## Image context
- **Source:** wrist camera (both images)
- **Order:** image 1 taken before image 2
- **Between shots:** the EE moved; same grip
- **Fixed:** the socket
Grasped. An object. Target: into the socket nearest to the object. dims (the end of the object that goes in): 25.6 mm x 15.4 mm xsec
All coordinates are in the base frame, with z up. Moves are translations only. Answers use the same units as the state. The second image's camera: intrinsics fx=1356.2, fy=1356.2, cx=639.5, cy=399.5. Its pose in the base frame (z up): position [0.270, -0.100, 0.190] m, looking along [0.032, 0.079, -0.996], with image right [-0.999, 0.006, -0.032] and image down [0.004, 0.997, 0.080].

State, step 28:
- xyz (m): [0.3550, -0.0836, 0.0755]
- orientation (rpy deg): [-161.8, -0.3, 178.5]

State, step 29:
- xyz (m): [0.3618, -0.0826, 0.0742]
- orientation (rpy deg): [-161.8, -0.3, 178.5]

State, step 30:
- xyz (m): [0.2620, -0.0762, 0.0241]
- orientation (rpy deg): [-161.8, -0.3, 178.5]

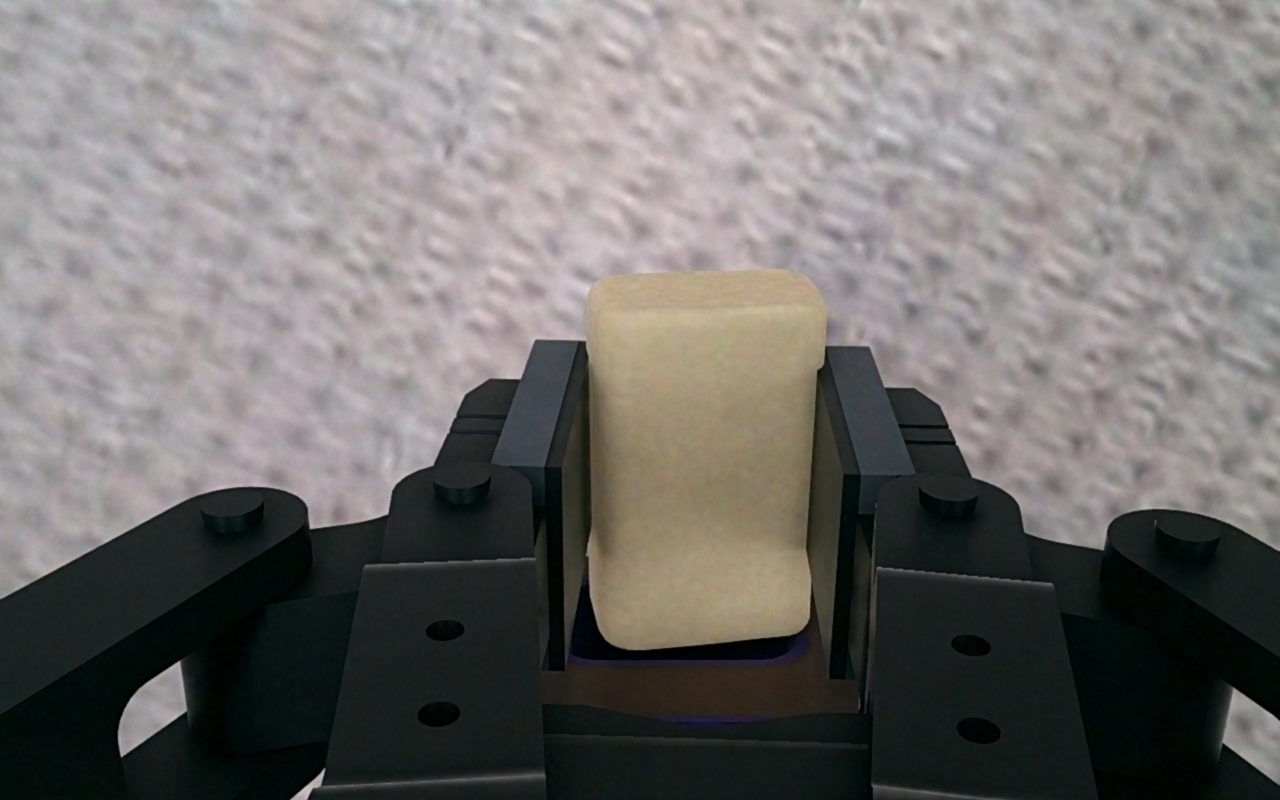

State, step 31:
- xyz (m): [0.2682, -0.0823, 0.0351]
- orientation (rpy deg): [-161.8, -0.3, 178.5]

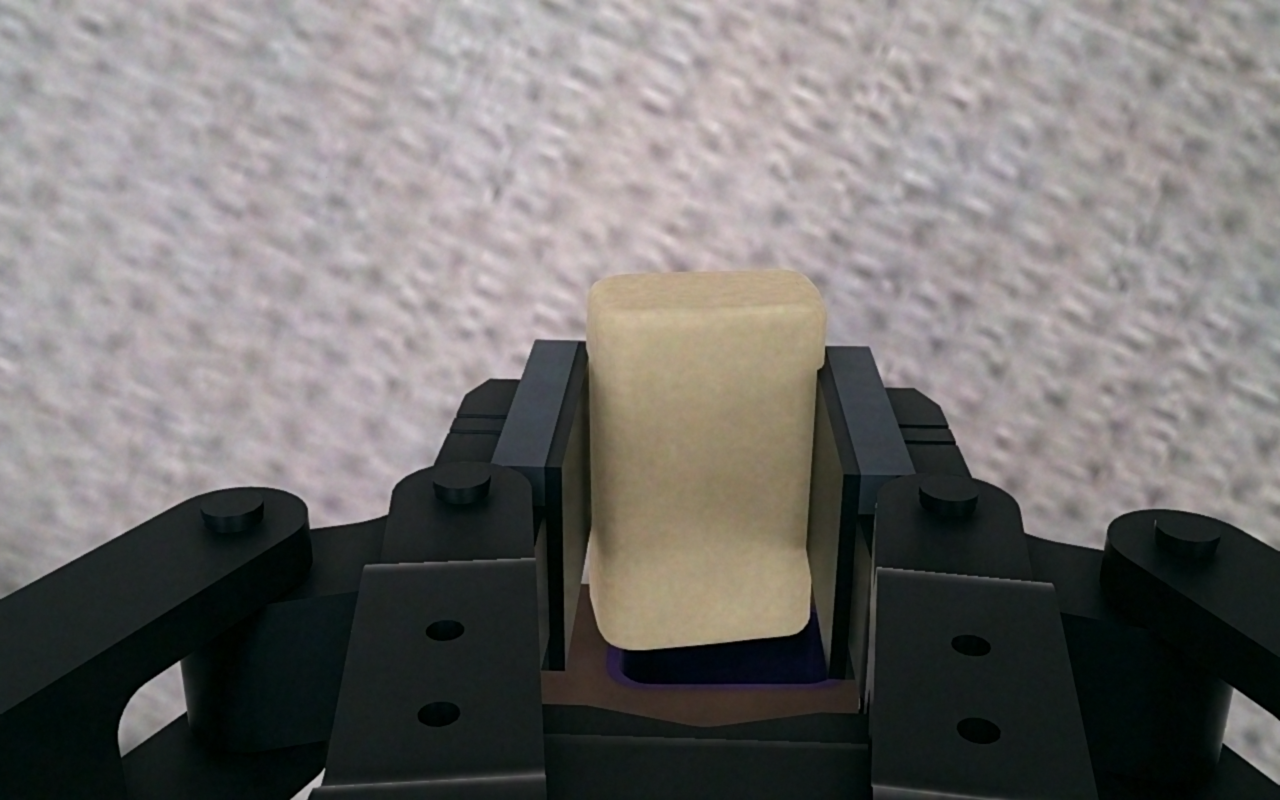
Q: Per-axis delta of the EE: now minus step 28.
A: [-0.0868, 0.0013, -0.0404]
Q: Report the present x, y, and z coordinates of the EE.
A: [0.2682, -0.0823, 0.0351]
